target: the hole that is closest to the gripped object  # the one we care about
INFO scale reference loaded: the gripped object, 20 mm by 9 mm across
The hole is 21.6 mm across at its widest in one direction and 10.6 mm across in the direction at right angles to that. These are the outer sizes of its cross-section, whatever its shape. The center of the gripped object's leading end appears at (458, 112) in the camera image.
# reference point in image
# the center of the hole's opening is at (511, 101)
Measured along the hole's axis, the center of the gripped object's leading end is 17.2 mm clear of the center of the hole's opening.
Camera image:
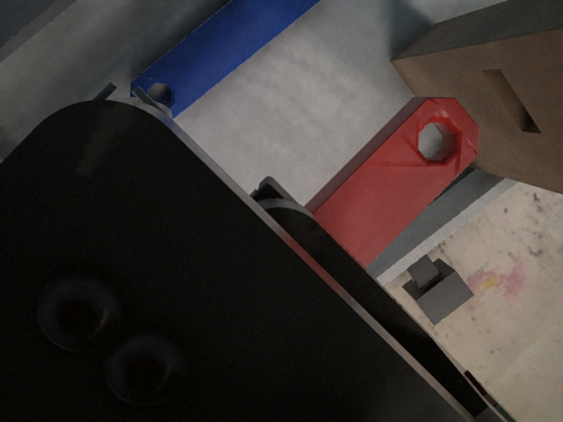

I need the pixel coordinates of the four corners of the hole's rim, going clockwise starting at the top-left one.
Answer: (481, 70), (499, 68), (542, 134), (521, 131)

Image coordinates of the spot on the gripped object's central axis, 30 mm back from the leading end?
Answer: (373, 197)

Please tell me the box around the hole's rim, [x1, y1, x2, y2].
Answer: [481, 68, 542, 134]

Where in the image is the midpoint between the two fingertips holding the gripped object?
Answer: (246, 318)

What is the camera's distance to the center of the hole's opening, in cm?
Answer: 17.2 cm

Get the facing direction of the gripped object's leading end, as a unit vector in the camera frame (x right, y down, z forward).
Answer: [0.71, -0.71, 0.00]

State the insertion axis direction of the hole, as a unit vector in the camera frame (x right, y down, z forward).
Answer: [0.78, -0.62, -0.04]

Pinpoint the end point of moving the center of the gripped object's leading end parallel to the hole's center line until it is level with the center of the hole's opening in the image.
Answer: (514, 68)

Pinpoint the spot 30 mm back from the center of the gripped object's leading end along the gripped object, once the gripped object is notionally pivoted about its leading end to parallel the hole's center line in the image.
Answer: (363, 187)

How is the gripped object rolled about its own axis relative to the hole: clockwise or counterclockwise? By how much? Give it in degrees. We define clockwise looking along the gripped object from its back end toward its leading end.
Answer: Clockwise, 3°

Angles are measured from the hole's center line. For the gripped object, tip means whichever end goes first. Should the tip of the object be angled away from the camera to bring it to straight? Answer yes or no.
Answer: no

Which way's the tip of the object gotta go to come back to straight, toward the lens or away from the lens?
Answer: Toward

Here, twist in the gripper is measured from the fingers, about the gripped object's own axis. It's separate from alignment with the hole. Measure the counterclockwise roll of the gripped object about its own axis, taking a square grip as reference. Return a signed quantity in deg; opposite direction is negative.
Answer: -3

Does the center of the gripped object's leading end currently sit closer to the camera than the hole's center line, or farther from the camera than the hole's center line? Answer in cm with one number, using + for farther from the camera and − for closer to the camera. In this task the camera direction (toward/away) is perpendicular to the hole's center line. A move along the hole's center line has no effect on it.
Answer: -1.51

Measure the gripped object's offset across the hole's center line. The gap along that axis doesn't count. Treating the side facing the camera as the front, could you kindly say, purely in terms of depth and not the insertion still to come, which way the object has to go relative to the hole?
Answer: Toward the back

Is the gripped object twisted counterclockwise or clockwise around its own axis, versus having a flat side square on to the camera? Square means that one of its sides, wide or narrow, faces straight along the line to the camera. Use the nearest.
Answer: Clockwise

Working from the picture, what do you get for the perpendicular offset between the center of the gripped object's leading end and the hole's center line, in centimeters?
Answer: 1.63 cm
